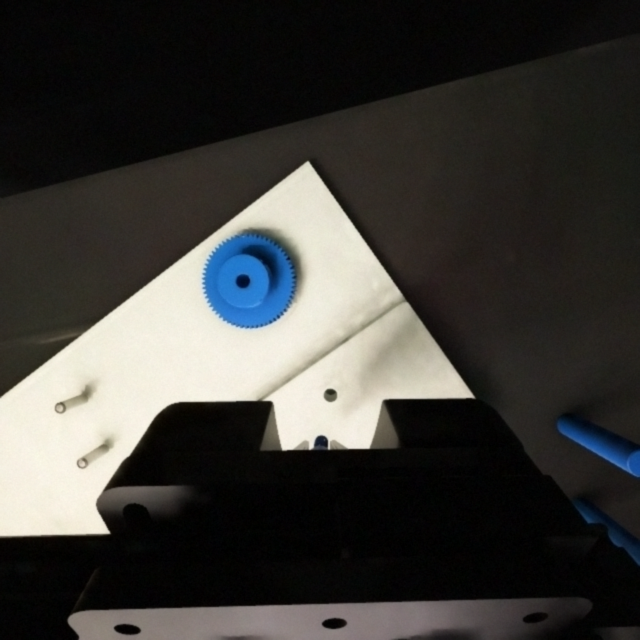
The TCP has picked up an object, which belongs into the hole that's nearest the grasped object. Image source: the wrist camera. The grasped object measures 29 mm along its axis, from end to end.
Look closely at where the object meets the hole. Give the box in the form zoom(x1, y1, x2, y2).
zoom(240, 370, 370, 500)
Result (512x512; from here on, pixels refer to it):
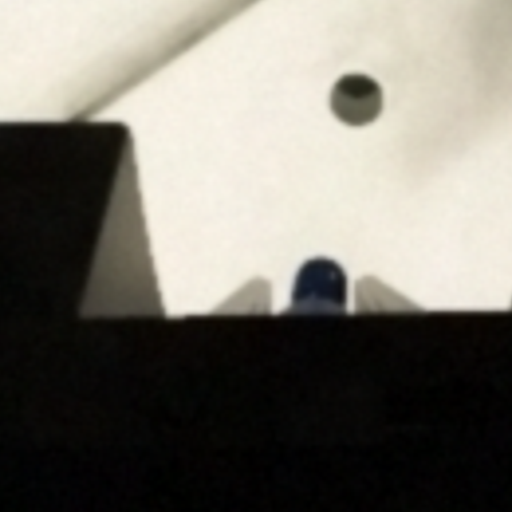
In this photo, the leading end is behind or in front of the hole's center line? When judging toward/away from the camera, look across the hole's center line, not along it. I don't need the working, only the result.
behind
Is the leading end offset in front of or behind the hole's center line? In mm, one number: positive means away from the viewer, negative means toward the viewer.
22
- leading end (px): x=320, y=282
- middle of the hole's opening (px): x=356, y=99
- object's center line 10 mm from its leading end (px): x=318, y=311
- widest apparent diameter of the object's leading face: 55 px
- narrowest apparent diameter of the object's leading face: 53 px
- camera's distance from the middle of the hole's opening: 19.5 cm
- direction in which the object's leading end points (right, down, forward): [0.04, 0.02, 1.00]
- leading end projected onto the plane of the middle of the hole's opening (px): x=325, y=225
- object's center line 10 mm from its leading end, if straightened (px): x=318, y=317
